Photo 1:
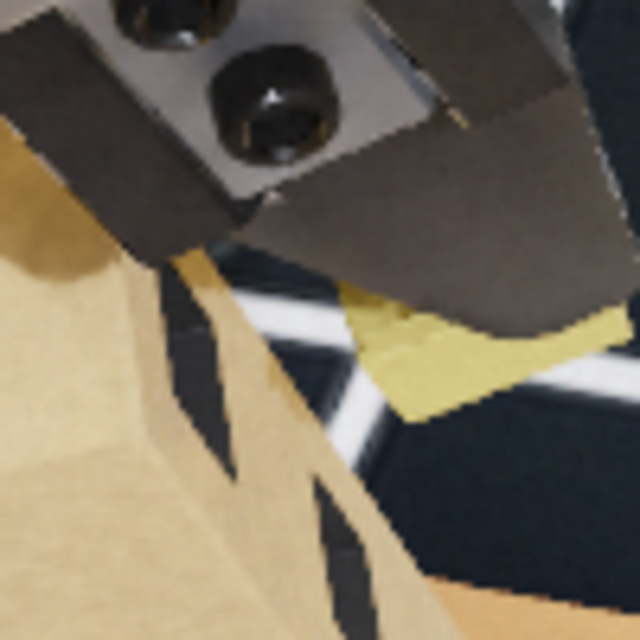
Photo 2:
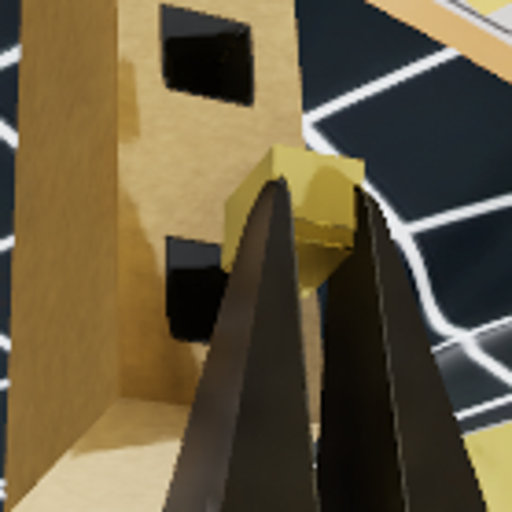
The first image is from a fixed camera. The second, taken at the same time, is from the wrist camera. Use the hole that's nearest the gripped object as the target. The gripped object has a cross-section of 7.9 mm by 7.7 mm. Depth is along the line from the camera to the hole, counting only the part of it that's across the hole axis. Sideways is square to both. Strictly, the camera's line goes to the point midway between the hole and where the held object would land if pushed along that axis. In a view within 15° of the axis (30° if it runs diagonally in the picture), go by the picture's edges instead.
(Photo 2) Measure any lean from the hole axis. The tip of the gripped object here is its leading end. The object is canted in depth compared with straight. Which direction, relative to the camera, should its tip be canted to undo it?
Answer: Toward the camera
